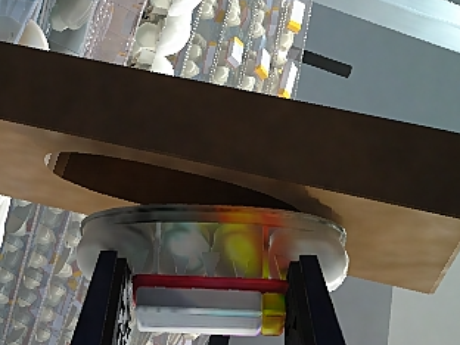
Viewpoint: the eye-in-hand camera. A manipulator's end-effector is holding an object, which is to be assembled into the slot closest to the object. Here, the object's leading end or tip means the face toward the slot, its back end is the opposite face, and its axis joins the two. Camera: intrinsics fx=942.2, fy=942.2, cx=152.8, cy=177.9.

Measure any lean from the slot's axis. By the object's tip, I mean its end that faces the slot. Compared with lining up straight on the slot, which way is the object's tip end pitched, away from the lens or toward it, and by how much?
Away from the lens, 14°
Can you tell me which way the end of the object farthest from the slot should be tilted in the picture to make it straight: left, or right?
Left
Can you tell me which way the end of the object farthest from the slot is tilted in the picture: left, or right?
Right
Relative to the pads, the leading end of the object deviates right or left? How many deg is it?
right, 1°
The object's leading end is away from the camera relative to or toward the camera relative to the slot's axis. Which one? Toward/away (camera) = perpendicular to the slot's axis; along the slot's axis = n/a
toward
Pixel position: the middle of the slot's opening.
(171,191)
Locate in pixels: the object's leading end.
(211,233)
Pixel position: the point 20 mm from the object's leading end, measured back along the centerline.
(209,310)
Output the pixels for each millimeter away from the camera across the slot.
1.7
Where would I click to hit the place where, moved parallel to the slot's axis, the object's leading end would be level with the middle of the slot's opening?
(221,198)
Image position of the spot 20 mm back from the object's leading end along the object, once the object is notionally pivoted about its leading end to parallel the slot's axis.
(189,316)
